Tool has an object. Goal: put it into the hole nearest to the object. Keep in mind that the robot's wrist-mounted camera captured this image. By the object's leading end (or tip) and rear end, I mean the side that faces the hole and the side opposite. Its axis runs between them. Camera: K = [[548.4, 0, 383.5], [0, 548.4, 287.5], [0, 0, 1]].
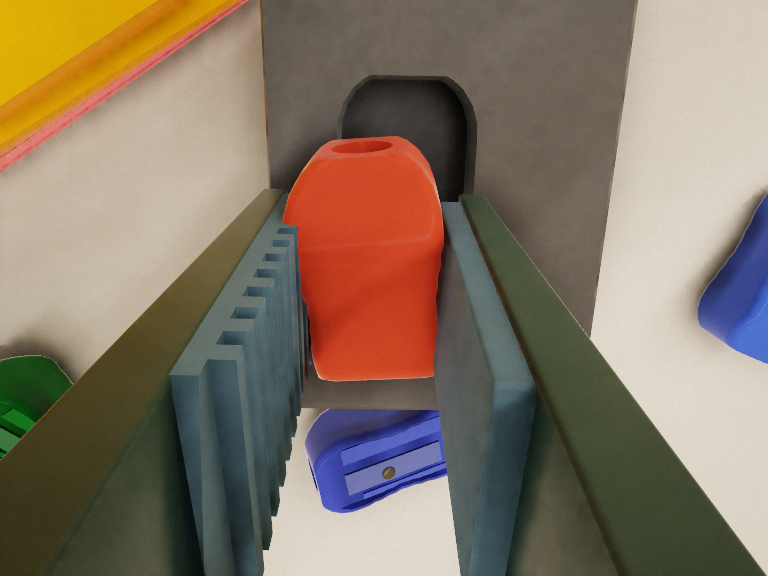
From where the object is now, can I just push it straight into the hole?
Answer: Not yet. Swing the object's rear end 7° toward the top of the picture, pivoting on its leading end. Turn it 5° clockwise, as seen from its rear end. Move the object 0.49 cm to the right and 0.72 cm toward the top of the picture. Then guide it straight in.
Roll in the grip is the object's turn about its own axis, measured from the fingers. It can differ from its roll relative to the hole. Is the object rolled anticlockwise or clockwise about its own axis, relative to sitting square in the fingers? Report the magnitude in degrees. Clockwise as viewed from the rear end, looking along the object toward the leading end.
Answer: Anticlockwise, 5°
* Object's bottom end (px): x=374, y=251
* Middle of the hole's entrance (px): x=405, y=198
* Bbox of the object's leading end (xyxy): [304, 136, 438, 349]
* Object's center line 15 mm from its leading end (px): x=369, y=294
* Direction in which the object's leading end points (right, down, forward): [0.03, -0.42, 0.91]
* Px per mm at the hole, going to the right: 6.2
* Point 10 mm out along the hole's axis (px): x=407, y=208
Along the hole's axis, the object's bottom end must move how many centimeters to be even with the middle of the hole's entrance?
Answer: Hard to tell from nearly end-on: roughly 0.30 to 1.40 cm. A look from the side would help.
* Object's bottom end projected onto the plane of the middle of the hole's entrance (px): x=374, y=242
